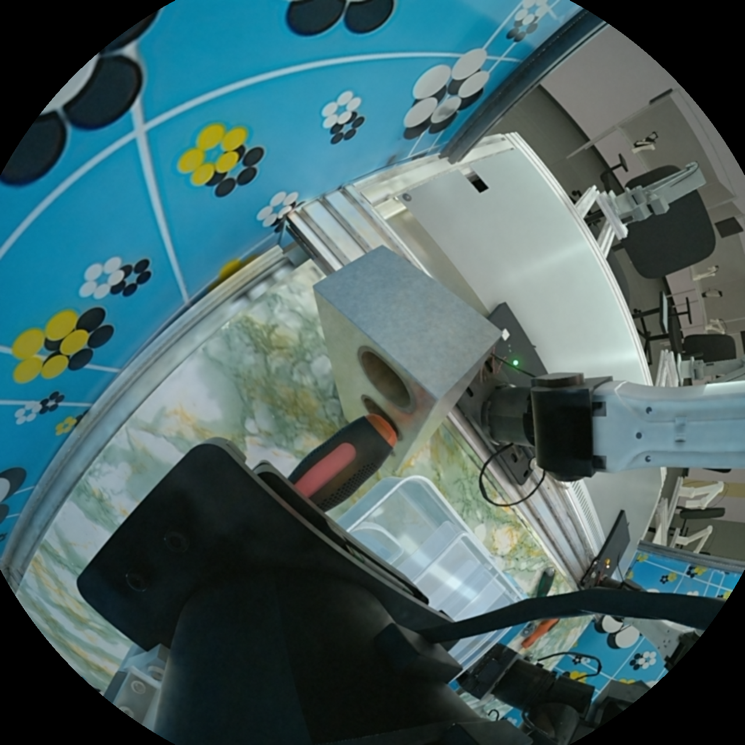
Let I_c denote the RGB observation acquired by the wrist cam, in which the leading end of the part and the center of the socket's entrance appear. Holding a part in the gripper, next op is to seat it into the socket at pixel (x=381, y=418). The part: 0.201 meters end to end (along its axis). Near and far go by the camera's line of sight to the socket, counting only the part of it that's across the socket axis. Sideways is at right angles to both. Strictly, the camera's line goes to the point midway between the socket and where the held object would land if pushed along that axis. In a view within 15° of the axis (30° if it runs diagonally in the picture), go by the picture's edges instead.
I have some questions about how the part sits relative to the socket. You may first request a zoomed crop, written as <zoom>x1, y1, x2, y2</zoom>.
<zoom>250, 360, 470, 580</zoom>
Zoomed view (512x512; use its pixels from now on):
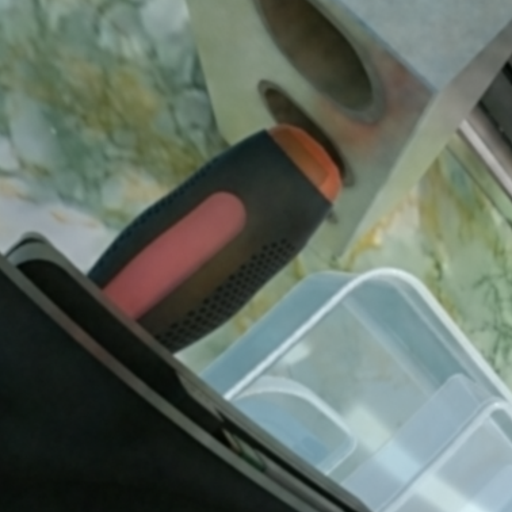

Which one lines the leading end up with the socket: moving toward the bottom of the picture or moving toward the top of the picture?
up

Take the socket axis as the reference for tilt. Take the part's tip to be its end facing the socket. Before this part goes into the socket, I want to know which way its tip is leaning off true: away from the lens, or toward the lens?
Toward the lens

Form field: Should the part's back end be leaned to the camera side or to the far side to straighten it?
The back end should be leaned 12° to the camera side.
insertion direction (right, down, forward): [0.73, -0.60, 0.31]
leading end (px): (321, 147)
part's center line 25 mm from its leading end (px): (235, 223)
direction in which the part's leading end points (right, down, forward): [0.75, -0.66, 0.11]

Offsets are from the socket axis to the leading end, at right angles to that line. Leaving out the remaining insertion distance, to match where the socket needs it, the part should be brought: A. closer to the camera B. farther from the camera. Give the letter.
B

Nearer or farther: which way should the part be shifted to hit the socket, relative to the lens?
Farther
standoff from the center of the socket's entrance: 3.5 mm
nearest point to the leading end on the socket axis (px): (294, 144)

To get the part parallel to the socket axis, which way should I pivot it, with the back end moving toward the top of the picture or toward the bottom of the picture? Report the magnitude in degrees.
0°
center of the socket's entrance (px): (304, 134)
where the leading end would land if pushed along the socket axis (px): (333, 136)
